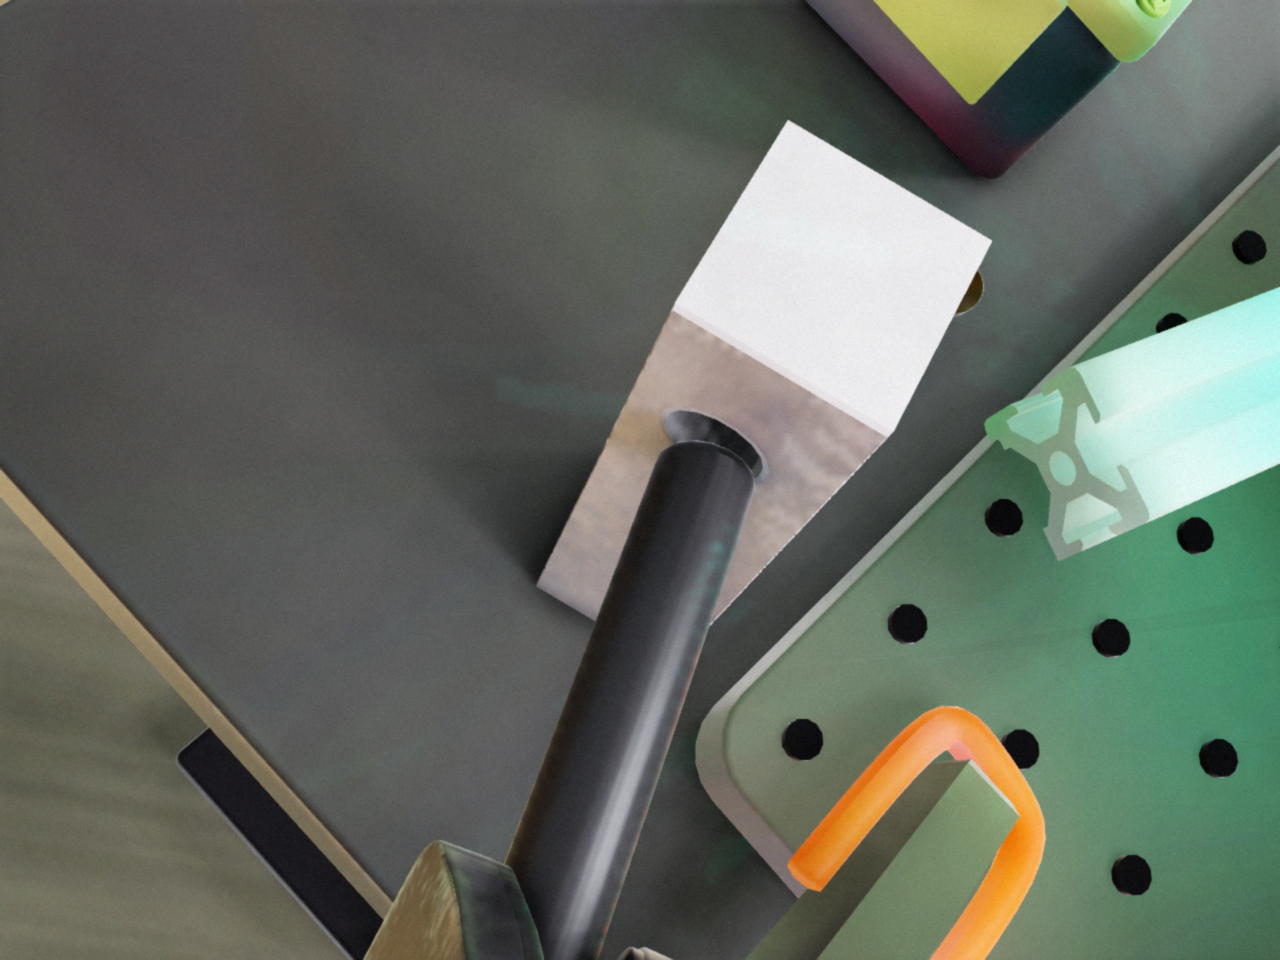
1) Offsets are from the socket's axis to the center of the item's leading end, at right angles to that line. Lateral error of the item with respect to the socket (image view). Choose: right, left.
Right
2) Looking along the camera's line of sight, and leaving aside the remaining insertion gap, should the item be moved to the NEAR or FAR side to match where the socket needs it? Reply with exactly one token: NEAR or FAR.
NEAR
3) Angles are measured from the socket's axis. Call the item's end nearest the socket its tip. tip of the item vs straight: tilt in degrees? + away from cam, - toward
+6°
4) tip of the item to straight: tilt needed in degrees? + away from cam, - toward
-6°
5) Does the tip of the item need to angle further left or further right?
Further right
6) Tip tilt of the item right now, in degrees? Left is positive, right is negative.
+9°
